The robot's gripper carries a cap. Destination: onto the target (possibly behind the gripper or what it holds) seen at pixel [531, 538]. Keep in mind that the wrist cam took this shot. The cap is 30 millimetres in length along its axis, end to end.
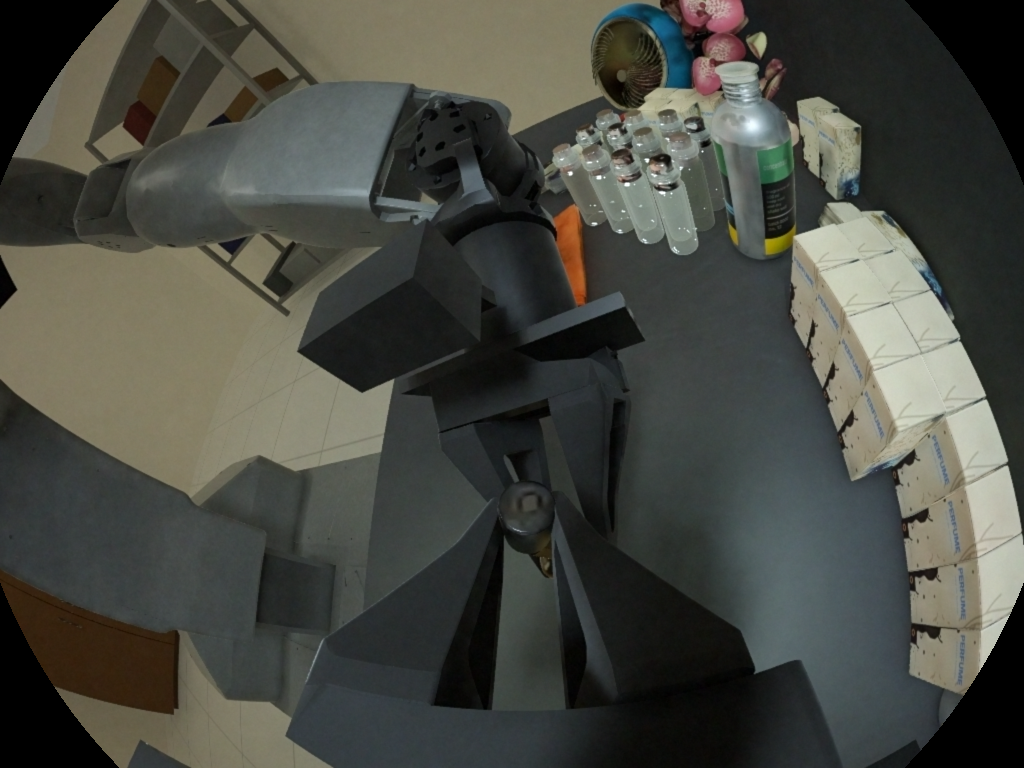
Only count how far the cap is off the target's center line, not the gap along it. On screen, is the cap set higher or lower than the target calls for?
higher
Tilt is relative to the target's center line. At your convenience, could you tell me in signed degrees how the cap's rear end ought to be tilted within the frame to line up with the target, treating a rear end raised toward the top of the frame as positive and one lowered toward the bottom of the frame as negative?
-12°
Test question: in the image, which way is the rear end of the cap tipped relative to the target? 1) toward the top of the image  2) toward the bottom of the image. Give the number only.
1
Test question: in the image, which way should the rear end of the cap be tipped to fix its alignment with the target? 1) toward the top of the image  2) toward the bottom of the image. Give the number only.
2
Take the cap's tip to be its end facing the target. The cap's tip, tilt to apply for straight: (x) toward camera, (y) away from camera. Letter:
x
